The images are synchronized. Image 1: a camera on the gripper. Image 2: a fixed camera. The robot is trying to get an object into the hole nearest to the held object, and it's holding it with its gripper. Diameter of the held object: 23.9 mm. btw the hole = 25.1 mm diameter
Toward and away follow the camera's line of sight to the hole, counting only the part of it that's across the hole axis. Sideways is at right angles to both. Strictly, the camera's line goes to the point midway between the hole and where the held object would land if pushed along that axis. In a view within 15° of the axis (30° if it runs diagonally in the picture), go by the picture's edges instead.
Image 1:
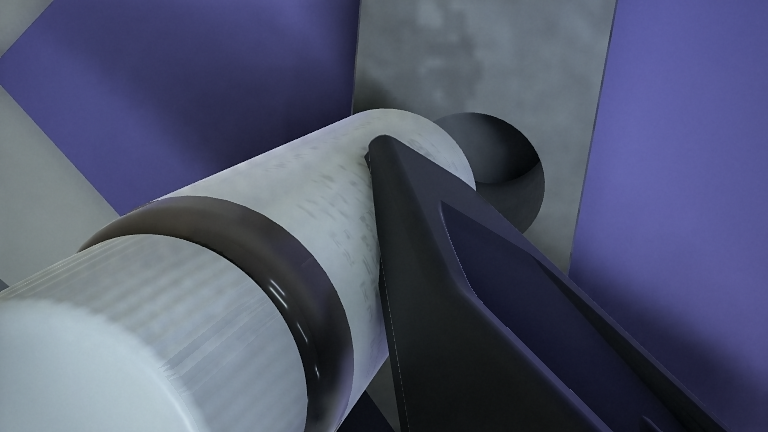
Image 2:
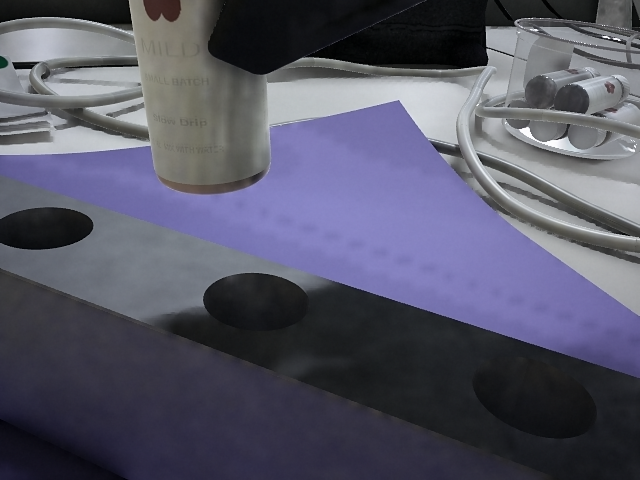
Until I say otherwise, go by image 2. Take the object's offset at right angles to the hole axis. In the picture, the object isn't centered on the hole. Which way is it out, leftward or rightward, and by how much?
Leftward, 10.9 mm

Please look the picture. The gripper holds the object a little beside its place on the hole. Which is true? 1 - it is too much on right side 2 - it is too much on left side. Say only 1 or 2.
2

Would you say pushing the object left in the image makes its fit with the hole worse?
Yes

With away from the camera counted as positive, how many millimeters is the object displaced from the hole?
-3.1 mm

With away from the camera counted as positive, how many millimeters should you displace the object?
3.1 mm

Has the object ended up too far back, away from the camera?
No

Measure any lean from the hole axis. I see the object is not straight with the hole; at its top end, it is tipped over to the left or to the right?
It is tipped to the left.
